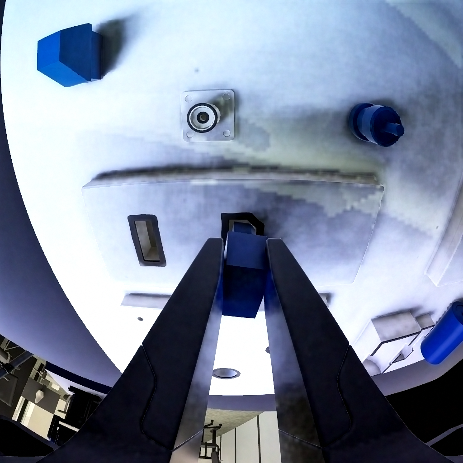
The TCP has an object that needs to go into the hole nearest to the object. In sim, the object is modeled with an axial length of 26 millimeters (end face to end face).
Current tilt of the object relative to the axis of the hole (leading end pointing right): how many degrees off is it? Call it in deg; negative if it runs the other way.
1
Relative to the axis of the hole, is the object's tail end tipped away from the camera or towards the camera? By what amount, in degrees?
1 deg away
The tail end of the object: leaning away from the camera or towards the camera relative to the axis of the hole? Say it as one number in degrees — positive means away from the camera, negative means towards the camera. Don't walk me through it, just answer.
1
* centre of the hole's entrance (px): (242, 241)
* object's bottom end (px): (241, 242)
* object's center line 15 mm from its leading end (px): (241, 269)
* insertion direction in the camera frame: [0.00, -0.52, 0.86]
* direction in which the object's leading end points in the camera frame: [0.02, -0.54, 0.84]
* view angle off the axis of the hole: 34 deg
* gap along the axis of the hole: 0.7 mm
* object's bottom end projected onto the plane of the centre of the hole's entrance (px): (240, 241)
